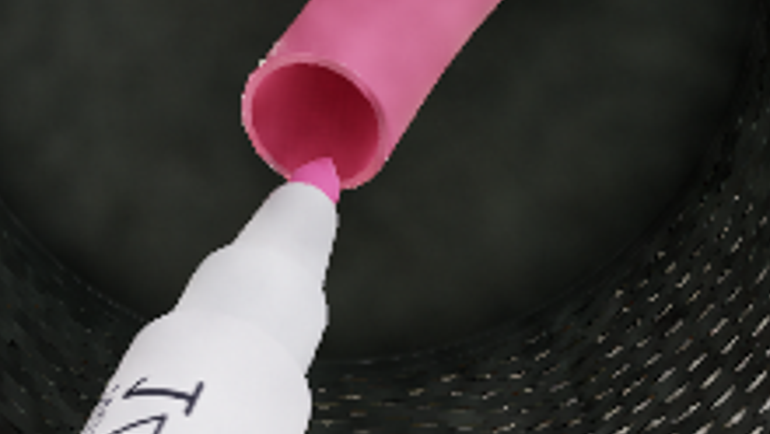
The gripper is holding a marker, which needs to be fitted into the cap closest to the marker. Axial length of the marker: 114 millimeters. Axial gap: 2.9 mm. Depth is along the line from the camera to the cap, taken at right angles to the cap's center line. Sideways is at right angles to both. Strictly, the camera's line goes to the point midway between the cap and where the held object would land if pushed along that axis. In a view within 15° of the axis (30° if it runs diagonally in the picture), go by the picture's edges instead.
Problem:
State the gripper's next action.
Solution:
Tilt the marker's rear end 5 deg left and 3 deg away from the camera, pivoting on its leading end. Move the marker 2.1 mm left. Then push it straight in.
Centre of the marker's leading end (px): (326, 162)
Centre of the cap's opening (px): (314, 123)
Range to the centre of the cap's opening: 12.8 cm
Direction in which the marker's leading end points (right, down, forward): [0.29, -0.52, 0.81]
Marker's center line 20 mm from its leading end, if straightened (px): (208, 336)
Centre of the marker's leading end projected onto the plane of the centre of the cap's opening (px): (342, 139)
